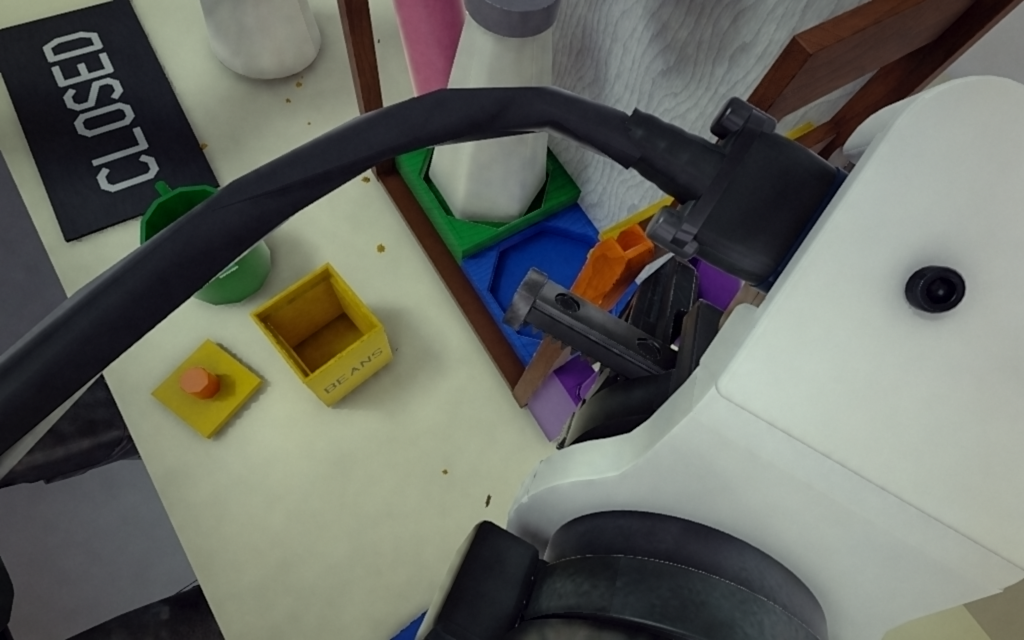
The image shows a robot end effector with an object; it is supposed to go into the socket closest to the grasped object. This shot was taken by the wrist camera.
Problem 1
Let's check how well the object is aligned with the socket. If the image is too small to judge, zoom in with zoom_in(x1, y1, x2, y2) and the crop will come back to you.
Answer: zoom_in(540, 360, 640, 460)
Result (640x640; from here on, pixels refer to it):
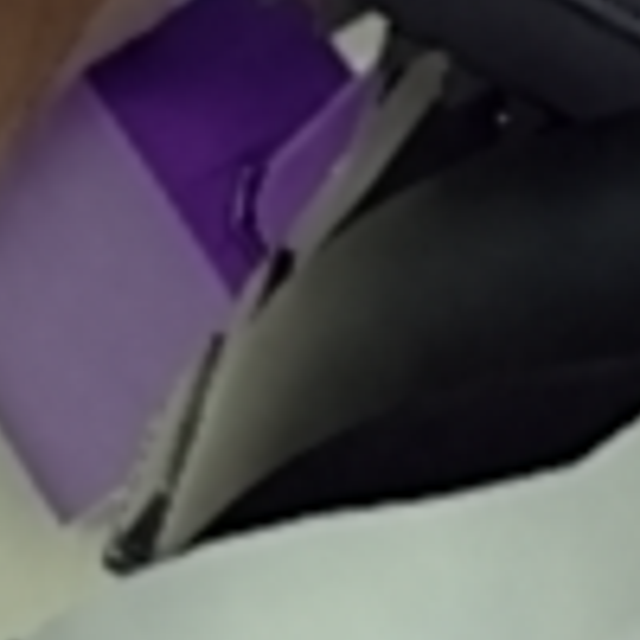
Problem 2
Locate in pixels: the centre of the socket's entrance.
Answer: (313, 211)
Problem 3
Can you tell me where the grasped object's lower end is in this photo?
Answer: (299, 224)
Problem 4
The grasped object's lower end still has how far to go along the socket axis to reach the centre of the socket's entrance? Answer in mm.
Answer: 4.8 mm
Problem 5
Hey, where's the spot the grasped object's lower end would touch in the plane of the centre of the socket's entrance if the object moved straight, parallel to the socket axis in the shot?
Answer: (283, 237)
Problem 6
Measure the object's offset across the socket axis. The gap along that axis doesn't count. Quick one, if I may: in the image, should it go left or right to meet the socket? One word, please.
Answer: right
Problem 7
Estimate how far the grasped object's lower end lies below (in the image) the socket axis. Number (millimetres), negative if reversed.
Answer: 2.2
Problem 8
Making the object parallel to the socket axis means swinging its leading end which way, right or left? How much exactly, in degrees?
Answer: Hard to tell from this view: probably between 17° left and 23° right. A closer look or another angle would help.
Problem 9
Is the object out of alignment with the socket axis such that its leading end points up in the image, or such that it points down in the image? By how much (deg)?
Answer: Hard to tell from this view: somewhere between 4° up and 36° down. I'd look again from closer, or from another side.
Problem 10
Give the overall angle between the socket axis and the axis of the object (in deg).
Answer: 10
